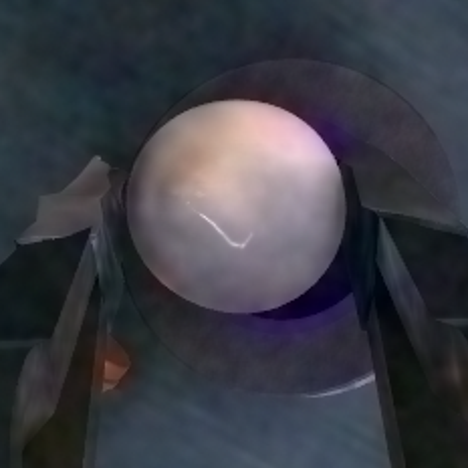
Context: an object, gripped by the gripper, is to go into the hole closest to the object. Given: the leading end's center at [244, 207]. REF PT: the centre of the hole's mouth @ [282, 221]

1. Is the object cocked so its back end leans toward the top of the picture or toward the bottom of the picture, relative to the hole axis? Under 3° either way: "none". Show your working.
Leading end at [244, 207]
30 mm back along its center line: [185, 193]
If it were straight, that would be at [209, 170]
The difference has a component of 21.6 px toward the bottom of the picture
At about 6.29 px/mm, that's 21.6 / 6.29 = 3.4 mm
Its back end leans asin(3.4 / 30) = 7° that way, so its leading end points toward the top of the picture
Answer: down
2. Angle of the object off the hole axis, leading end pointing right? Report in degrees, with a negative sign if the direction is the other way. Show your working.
Leading end at [244, 207]
30 mm back along its center line: [185, 193]
If it were straight, that would be at [209, 170]
The difference has a component of 24.9 px left
At about 6.29 px/mm, that's 24.9 / 6.29 = 4.0 mm
Its back end leans asin(4.0 / 30) = 8° that way, so its leading end points right
Answer: 8
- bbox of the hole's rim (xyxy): [187, 126, 381, 319]
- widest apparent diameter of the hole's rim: 195 px
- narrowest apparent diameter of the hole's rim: 191 px
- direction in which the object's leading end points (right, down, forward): [0.31, 0.06, 0.95]
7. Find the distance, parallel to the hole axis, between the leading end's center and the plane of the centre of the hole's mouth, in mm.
Unclear when looking along the axis: about 6 to 26 mm. A side view would help.
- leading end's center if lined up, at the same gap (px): [269, 203]
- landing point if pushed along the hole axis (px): [260, 224]
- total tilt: 10°
